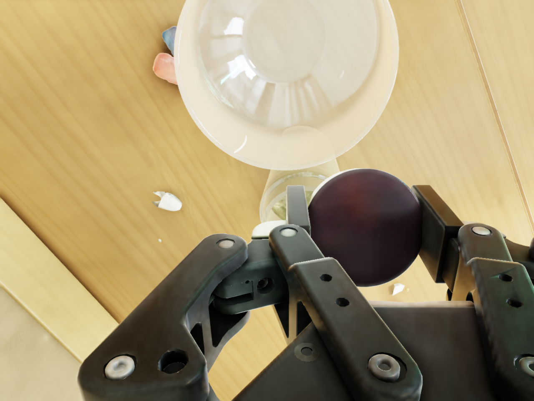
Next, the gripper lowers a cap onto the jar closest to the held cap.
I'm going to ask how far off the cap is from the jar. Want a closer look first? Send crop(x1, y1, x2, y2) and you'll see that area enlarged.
crop(180, 80, 490, 390)
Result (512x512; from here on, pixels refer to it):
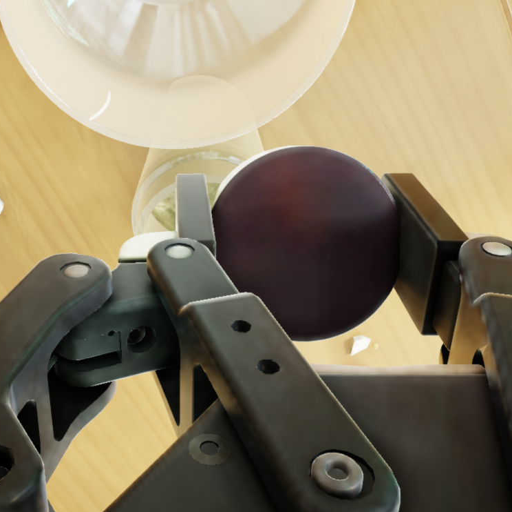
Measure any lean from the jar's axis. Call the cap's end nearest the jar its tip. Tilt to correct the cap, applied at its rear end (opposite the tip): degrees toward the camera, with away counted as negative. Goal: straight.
-21°
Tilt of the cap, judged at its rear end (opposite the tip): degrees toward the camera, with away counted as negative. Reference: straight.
21°
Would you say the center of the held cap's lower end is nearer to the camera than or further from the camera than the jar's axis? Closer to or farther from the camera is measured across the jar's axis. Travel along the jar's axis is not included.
nearer
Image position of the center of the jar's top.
(207, 241)
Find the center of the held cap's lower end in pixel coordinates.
(294, 238)
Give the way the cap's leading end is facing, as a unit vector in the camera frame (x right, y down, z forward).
[0.03, -0.07, 1.00]
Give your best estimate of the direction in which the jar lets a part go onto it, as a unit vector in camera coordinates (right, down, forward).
[0.05, -0.44, 0.90]
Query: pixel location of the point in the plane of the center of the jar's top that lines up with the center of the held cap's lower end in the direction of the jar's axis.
(287, 214)
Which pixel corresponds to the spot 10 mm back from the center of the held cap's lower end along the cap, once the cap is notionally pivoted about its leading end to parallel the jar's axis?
(301, 260)
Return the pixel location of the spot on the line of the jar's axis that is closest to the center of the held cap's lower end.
(209, 266)
